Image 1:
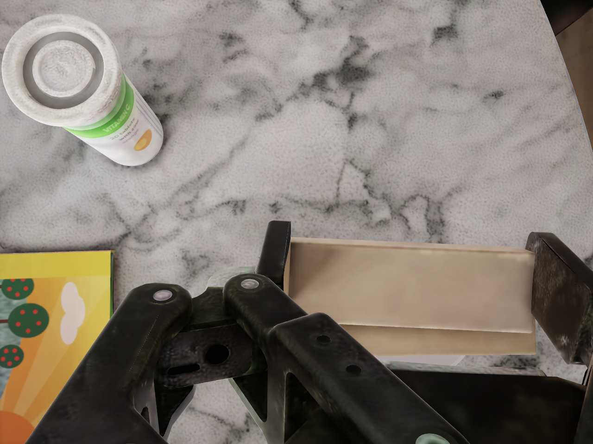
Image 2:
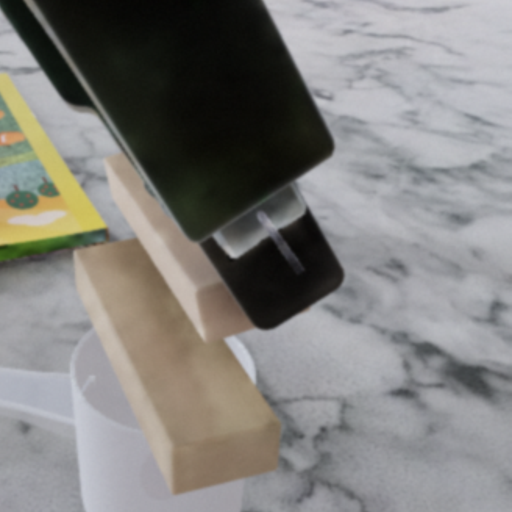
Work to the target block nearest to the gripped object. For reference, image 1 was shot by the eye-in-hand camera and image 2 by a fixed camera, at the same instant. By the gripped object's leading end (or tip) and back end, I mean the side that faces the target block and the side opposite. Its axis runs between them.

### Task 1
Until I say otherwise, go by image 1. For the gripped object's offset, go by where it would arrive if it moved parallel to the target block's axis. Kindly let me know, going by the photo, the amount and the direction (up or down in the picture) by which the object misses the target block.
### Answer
Up, 11.0 mm

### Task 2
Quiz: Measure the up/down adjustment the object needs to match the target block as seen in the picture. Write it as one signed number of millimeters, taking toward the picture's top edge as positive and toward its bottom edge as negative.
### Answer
-11.0 mm

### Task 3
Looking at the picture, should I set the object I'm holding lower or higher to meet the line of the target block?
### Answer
lower

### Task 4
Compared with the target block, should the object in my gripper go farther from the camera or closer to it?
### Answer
It should go farther from the camera.

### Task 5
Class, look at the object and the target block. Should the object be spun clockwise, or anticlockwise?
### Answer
anticlockwise

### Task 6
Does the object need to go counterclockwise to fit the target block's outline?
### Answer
Yes

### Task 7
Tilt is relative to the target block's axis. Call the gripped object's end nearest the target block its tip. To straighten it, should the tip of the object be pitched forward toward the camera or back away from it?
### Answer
The tip should be pitched forward toward the camera.

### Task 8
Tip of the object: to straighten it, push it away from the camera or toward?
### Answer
Toward

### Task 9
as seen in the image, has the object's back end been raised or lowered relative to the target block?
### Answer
it's been lowered.
